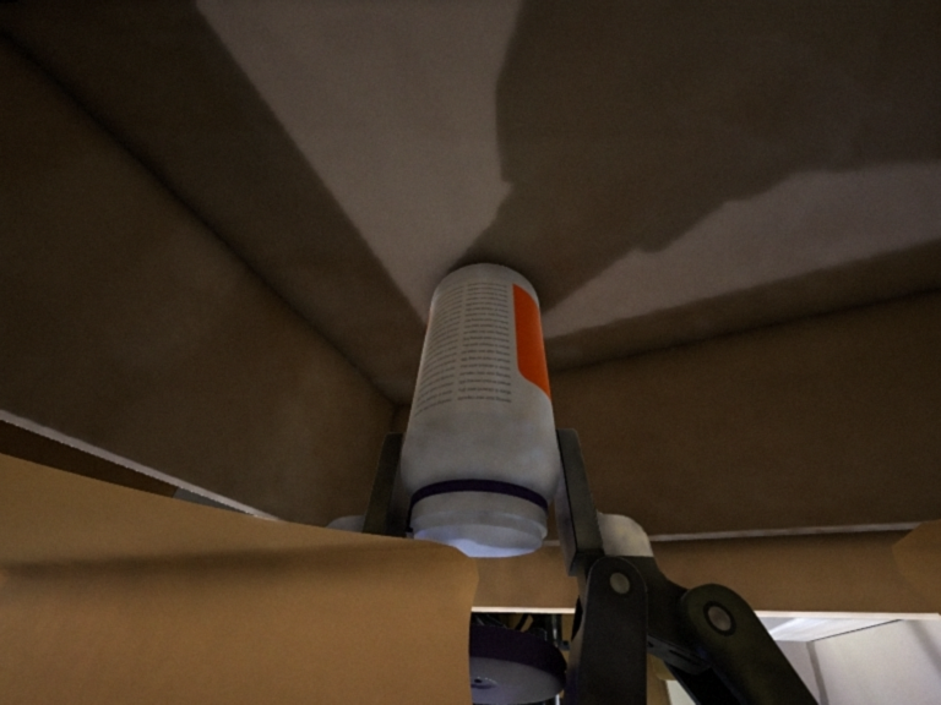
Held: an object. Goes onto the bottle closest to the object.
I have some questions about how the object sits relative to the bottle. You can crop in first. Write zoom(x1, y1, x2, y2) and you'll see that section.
zoom(330, 425, 610, 705)
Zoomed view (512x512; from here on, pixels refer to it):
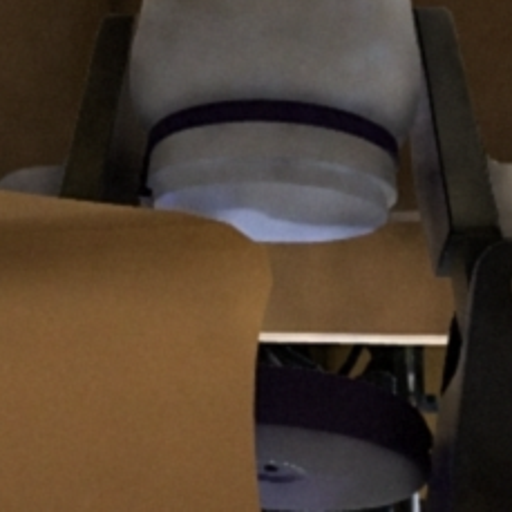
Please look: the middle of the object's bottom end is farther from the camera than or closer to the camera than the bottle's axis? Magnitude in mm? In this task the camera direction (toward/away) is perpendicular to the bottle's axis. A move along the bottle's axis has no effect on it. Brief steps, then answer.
Leading end at (269, 421), bottle at (270, 217)
Gap along the axis ≈ 22.8 mm
Pushed straight on, it lands at (275, 222)
Its miss has a component of 5.2 px farther from the camera
Scale that way ≈ 1.65 px/mm
Offset = 5.2 / 1.65 = 3.2 mm
Answer: Farther, 3.2 mm
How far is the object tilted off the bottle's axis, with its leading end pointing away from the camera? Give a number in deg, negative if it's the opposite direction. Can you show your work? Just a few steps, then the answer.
If it were straight, the object would be seen about 90° from end-on
It's seen about 76° from end-on
Its tail end leans 90 - 76 = 14° closer to the camera, so its leading end points farther from the camera
Answer: +14
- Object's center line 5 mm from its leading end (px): (267, 474)
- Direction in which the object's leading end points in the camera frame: [0.06, -0.56, 0.82]
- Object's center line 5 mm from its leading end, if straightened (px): (268, 475)
